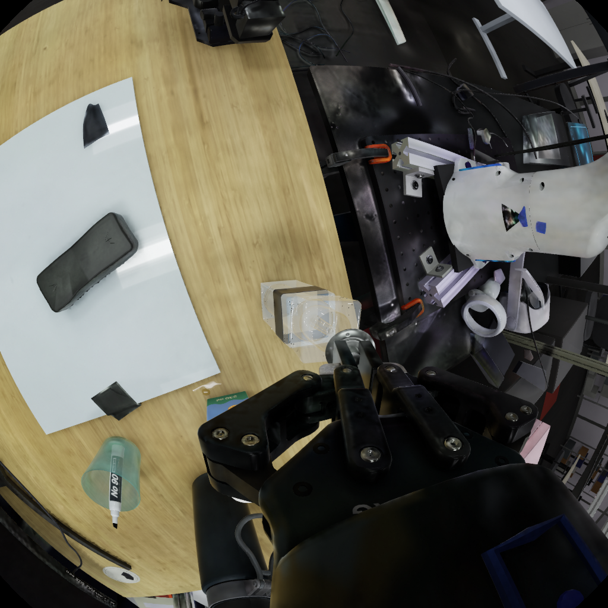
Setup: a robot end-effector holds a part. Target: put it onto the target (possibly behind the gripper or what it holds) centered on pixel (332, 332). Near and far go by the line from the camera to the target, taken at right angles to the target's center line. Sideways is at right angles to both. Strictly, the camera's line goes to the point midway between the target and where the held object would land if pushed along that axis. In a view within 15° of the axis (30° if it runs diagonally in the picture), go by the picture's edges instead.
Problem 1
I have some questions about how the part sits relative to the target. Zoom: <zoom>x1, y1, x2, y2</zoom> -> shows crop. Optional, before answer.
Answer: <zoom>240, 270, 380, 410</zoom>
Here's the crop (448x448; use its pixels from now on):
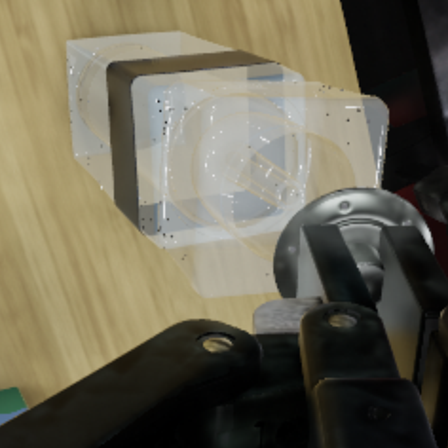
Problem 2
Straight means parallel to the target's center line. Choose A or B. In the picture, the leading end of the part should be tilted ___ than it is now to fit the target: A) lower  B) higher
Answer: A
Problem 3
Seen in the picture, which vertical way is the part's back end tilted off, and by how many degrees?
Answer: Down, 17.8°
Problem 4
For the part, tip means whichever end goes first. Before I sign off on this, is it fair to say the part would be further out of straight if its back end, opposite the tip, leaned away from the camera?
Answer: No
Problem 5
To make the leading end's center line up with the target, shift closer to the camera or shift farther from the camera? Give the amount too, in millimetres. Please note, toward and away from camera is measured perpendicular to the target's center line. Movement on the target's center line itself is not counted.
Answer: farther, 1.6 mm
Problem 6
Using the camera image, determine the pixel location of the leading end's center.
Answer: (354, 260)
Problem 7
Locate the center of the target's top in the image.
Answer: (296, 199)
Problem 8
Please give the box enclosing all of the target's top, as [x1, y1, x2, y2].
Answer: [194, 99, 392, 301]
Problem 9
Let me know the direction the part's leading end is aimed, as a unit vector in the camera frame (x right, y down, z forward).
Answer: [0.00, -0.32, 0.95]
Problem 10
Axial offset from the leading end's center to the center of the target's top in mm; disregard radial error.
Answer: 34.5 mm
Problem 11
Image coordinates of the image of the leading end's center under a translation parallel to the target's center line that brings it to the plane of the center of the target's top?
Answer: (281, 211)
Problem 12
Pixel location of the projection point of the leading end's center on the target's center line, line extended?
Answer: (371, 246)
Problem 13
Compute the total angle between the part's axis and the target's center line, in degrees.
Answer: 20.9°
